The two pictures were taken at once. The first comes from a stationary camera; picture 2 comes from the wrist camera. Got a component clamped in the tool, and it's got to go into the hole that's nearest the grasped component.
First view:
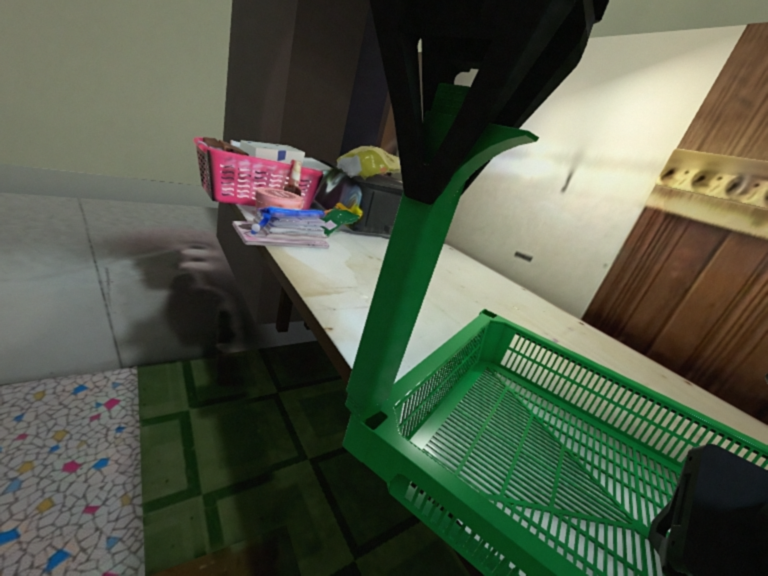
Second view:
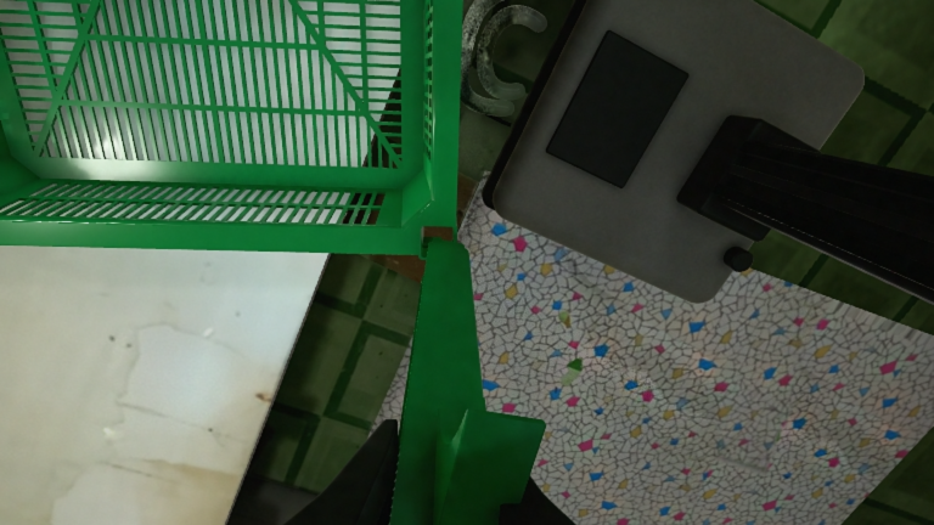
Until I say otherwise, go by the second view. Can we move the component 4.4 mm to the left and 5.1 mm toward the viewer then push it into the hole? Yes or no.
No. Twist the component 9.8° anticlockwise, as seen from its tail end. Then make that move, and push it straight in.
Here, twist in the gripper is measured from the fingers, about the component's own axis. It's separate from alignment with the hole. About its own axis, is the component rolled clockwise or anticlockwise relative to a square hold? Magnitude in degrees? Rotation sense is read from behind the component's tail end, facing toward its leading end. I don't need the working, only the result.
10.2° clockwise
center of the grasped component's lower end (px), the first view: (361, 408)
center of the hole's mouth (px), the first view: (370, 415)
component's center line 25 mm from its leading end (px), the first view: (372, 375)
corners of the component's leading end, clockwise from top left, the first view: (344, 404), (362, 395), (379, 411), (360, 422)
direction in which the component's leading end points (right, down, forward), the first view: [-0.26, 0.88, 0.38]
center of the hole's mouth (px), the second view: (437, 242)
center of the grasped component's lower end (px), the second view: (445, 255)
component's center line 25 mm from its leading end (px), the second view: (445, 275)
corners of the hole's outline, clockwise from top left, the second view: (421, 226), (454, 226), (453, 258), (420, 257)
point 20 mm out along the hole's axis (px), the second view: (436, 256)
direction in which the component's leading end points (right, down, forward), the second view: [-0.03, -0.36, 0.93]
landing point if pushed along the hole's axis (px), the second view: (446, 252)
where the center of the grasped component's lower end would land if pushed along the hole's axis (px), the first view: (360, 414)
